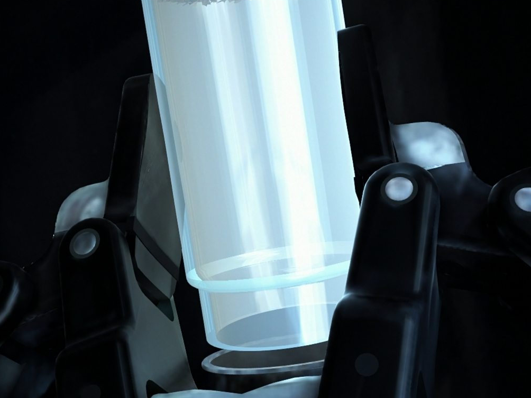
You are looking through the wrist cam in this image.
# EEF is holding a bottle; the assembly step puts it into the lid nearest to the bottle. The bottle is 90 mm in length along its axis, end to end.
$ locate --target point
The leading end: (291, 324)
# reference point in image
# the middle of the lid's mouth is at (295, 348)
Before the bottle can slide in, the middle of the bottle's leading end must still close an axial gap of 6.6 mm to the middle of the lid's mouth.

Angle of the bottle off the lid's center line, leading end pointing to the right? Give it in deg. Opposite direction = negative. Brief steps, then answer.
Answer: Leading end at (291, 324)
50 mm back along its center line: (256, 102)
If it were straight, that would be at (259, 105)
The difference has a component of 3.0 px to the left
At about 4.45 px/mm, that's 3.0 / 4.45 = 0.7 mm
Its tail end leans asin(0.7 / 50) = 1° that way, so its leading end points to the right
So: 1
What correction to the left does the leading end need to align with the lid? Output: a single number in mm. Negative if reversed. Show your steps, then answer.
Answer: Leading end at (291, 324), lid at (295, 348)
Gap along the axis ≈ 6.6 mm
Pushed straight in, it lands at (296, 353)
Its miss has a component of 0.2 px to the right
Scale that way ≈ 4.37 px/mm
Offset = 0.2 / 4.37 = 0.0 mm
So: 0.0
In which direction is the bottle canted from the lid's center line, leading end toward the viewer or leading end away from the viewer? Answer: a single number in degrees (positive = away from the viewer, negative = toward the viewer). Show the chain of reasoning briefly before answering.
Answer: Leading end at (291, 324)
50 mm back along its center line: (256, 102)
If it were straight, that would be at (259, 105)
The difference has a component of 5.2 px toward the viewer
At about 0.94 px/mm, that's 5.2 / 0.94 = 5.5 mm
Its tail end leans asin(5.5 / 50) = 6° that way, so its leading end points away from the viewer
So: 6
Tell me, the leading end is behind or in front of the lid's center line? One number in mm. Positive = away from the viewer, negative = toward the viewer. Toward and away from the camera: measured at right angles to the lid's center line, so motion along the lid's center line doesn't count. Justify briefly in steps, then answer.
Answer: Leading end at (291, 324), lid at (295, 348)
Gap along the axis ≈ 6.6 mm
Pushed straight in, it lands at (296, 353)
Its miss has a component of 5.7 px toward the viewer
Scale that way ≈ 0.78 px/mm
Offset = 5.7 / 0.78 = 7.3 mm
So: -7.3
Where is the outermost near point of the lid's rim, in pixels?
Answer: (297, 365)
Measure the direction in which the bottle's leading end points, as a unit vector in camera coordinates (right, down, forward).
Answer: [0.16, 0.99, 0.04]
